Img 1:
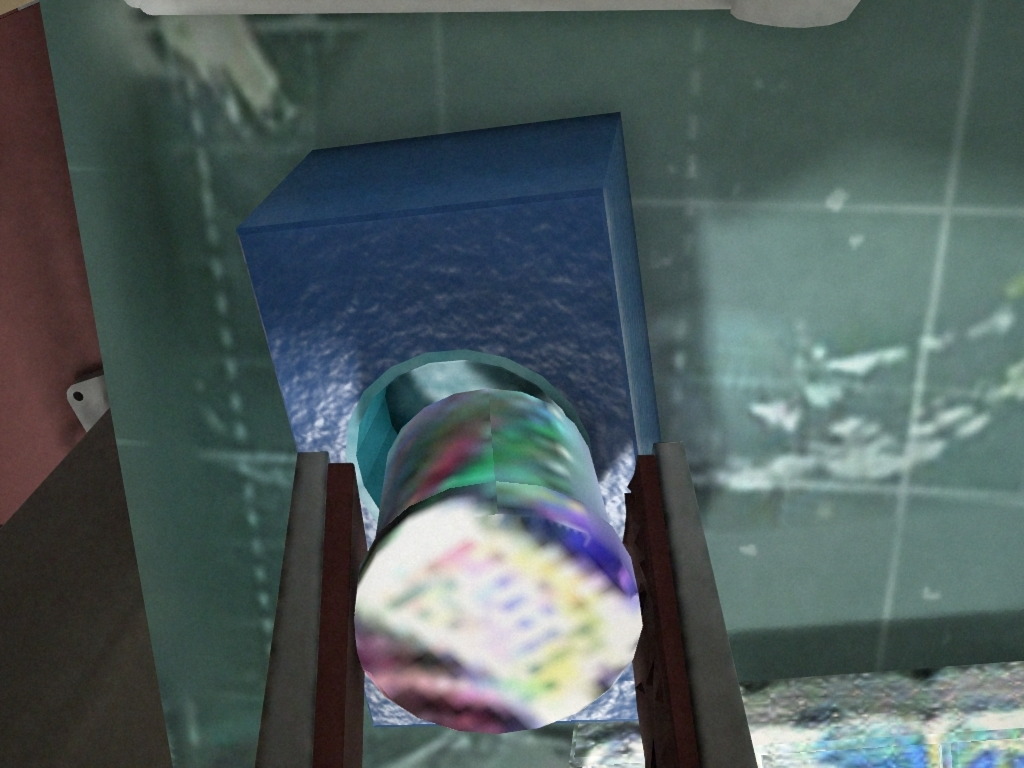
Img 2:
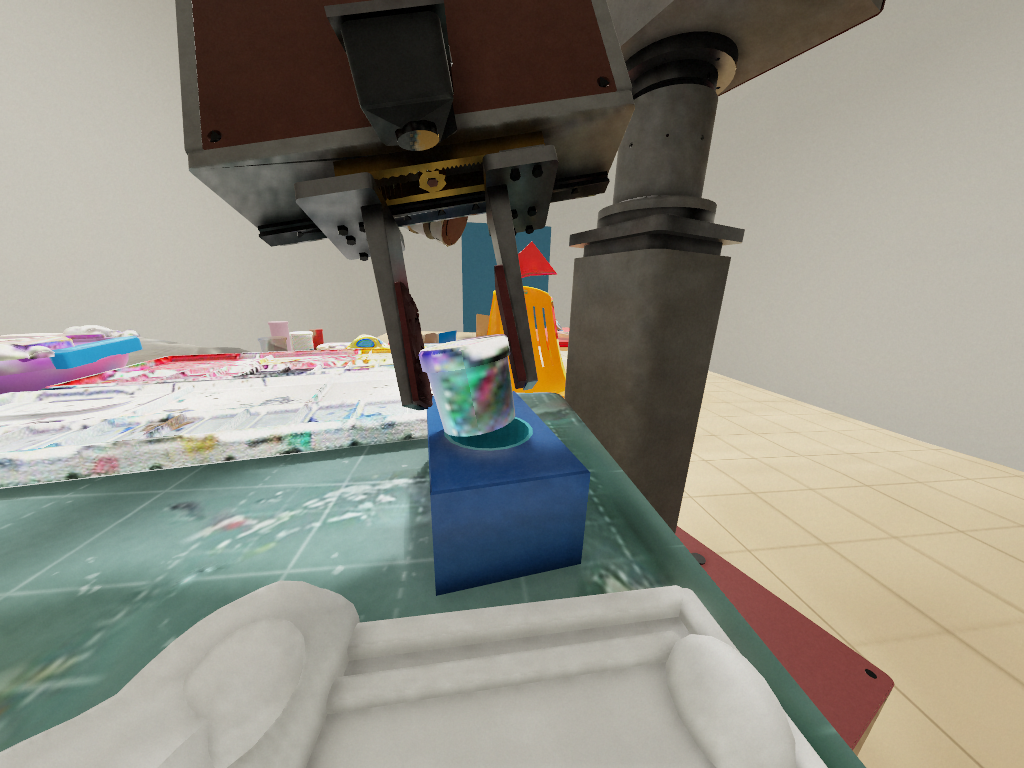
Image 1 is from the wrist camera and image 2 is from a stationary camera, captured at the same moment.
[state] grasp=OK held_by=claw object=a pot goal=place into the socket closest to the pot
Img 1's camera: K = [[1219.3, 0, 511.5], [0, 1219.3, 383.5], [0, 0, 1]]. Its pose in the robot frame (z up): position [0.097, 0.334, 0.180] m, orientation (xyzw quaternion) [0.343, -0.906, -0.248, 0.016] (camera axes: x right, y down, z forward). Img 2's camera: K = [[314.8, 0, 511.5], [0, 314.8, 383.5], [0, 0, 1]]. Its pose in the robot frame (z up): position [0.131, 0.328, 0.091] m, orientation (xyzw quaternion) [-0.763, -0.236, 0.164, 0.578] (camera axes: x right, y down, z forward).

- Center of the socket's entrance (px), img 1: (468, 463)
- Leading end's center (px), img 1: (488, 477)
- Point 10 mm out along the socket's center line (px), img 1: (455, 502)
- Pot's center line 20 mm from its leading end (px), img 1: (494, 573)
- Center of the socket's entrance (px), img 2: (488, 429)
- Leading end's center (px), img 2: (479, 421)
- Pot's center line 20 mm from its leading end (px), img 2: (469, 371)
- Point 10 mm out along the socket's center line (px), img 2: (488, 405)
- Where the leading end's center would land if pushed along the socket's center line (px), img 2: (480, 429)
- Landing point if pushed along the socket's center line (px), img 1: (493, 462)
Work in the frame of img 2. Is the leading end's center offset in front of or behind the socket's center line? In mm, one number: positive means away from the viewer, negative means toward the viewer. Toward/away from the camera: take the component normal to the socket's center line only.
-0.4
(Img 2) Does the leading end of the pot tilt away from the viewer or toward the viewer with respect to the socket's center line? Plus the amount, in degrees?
Toward, 3 deg
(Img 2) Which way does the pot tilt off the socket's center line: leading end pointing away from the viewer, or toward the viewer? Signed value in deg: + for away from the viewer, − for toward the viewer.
-3
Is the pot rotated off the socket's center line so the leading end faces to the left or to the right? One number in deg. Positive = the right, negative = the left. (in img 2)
11
